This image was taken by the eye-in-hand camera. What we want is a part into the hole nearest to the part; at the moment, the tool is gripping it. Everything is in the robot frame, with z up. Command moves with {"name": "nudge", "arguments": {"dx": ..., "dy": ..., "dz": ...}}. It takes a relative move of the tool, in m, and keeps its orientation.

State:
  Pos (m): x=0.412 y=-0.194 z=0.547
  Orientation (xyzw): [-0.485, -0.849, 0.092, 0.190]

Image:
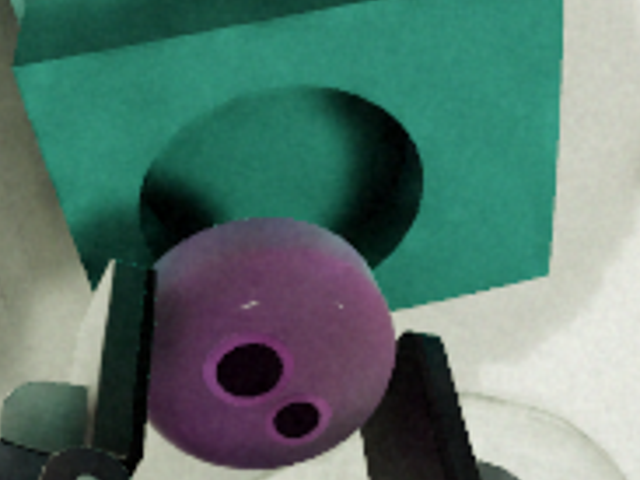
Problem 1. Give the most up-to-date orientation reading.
[-0.485, -0.849, 0.092, 0.190]
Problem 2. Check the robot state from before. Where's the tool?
x=0.412 y=-0.194 z=0.547
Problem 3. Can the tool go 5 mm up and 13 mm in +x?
{"name": "nudge", "arguments": {"dx": 0.013, "dy": 0.000, "dz": 0.005}}
